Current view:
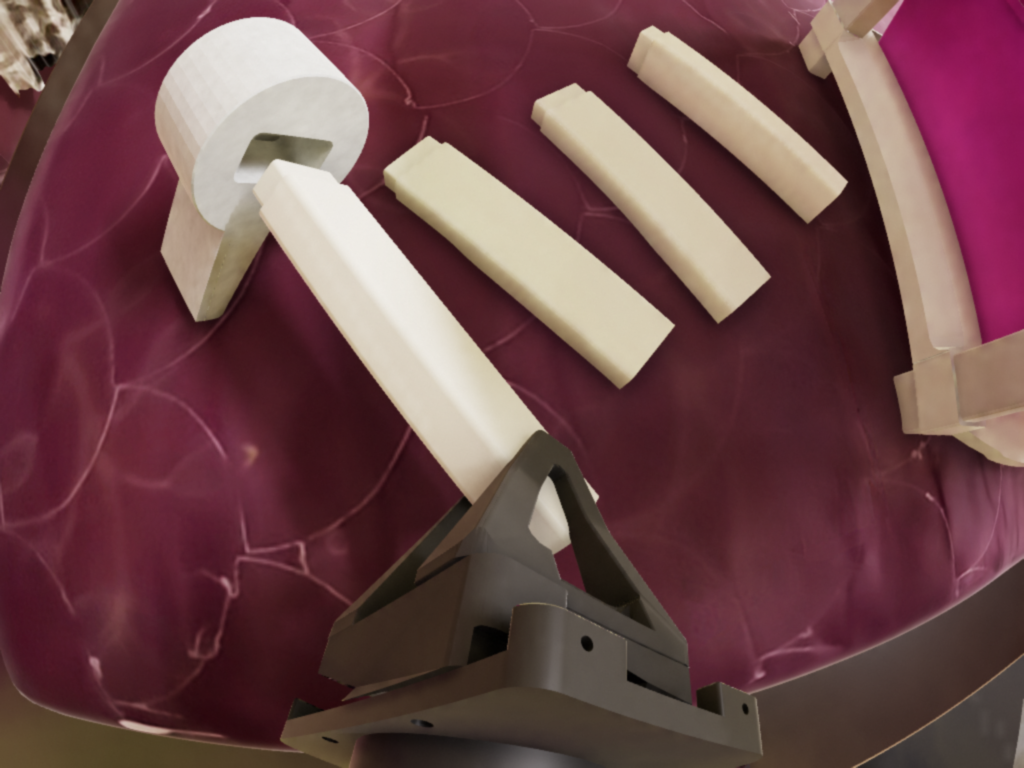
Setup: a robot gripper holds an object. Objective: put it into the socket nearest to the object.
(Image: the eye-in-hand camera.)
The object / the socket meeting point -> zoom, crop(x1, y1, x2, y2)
crop(160, 50, 580, 470)
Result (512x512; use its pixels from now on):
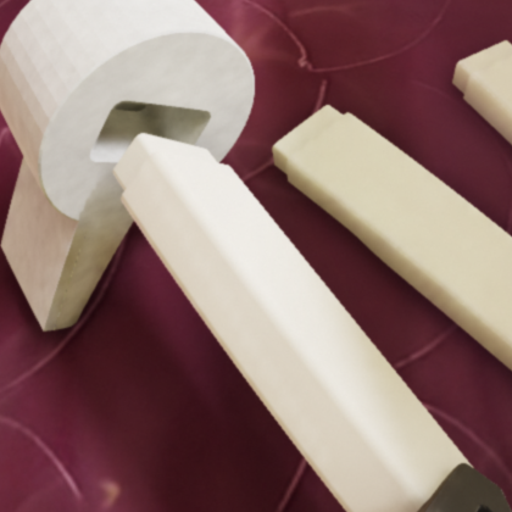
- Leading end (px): (162, 160)
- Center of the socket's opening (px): (152, 134)
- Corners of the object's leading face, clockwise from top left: (139, 132), (210, 149), (182, 185), (110, 174)
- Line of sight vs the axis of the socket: 48°
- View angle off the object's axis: 53°
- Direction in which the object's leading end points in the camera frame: [-0.63, -0.77, 0.10]
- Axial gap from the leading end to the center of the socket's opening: 10 mm
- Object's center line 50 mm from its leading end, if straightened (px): (242, 270)
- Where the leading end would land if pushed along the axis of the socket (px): (148, 142)
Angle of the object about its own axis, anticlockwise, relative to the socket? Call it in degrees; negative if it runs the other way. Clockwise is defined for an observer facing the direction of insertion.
-9
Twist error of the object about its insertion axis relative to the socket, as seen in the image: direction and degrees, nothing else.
clockwise 9°
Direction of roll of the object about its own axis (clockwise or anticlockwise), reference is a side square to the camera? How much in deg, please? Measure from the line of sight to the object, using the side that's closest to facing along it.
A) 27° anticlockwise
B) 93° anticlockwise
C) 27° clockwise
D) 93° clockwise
A
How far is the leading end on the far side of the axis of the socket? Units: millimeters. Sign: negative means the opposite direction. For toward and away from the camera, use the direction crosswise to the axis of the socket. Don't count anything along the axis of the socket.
2
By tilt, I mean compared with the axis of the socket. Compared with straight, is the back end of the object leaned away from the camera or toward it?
Away from the camera
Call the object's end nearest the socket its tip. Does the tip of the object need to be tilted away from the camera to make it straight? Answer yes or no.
yes
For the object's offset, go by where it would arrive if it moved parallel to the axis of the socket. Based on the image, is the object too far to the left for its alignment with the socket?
Yes
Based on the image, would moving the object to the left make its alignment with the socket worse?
Yes
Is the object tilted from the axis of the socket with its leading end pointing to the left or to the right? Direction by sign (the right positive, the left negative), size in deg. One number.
0
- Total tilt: 2°
